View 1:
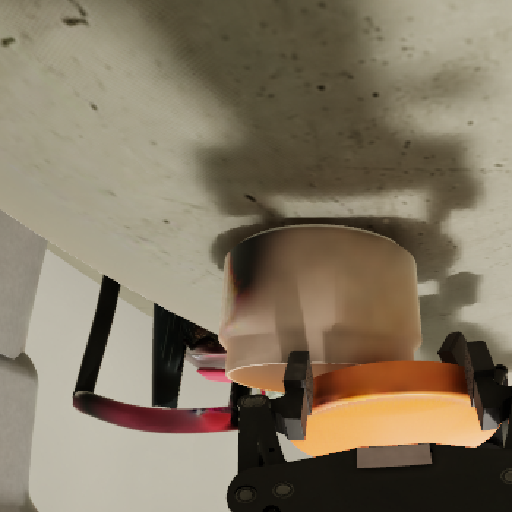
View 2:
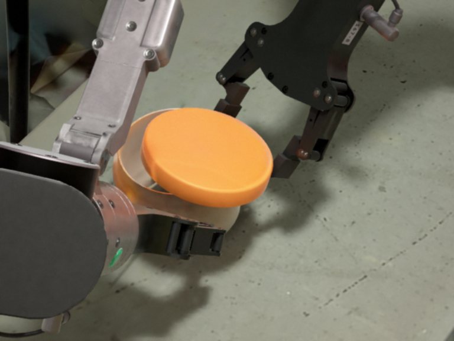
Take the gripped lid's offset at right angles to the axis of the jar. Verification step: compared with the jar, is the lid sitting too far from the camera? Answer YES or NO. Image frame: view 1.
NO

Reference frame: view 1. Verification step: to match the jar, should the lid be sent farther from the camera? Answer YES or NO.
YES

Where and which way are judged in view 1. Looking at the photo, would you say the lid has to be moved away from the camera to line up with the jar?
Yes

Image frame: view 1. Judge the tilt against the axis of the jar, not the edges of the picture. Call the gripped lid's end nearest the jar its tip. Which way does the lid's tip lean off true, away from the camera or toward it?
Away

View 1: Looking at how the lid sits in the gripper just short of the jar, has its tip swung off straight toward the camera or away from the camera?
Its tip has swung 16° away from the camera.

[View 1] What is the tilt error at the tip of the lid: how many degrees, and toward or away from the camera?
16° away from the camera

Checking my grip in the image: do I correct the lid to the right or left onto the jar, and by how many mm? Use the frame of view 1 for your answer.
Left, 31.1 mm
